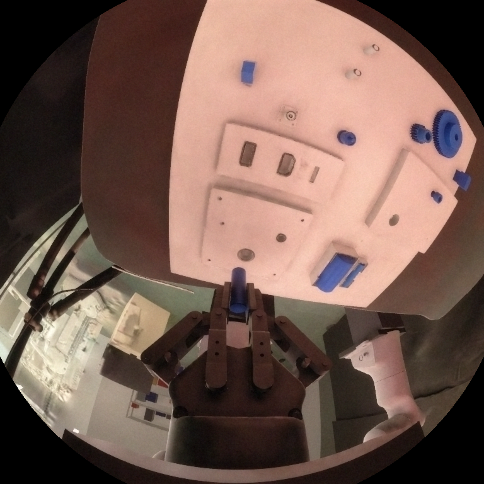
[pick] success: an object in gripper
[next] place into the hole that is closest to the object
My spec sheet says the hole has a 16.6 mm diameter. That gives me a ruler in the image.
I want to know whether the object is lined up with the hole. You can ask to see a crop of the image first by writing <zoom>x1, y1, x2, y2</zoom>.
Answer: <zoom>190, 240, 290, 340</zoom>
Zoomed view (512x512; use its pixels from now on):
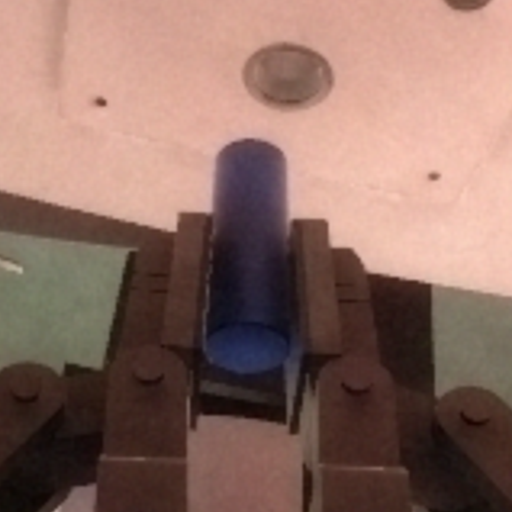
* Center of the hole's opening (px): (288, 77)
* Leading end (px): (251, 164)
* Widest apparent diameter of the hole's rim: 70 px
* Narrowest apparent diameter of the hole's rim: 51 px
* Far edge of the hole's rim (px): (285, 102)
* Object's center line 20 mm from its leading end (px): (249, 231)
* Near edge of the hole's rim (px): (291, 51)
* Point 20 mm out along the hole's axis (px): (282, 137)
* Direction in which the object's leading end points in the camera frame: [0.00, -0.55, 0.83]
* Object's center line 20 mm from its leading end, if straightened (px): (242, 236)
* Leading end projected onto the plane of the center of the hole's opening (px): (263, 69)
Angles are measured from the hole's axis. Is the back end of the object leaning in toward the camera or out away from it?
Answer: toward
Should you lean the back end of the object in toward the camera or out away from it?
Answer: away
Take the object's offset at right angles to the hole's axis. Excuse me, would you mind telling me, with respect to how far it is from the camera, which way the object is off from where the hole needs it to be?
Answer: Too near the camera
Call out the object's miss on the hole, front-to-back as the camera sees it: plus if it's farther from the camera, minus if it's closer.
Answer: -1.9 mm
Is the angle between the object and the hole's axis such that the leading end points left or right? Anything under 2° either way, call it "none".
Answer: Left
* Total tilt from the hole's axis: 6°
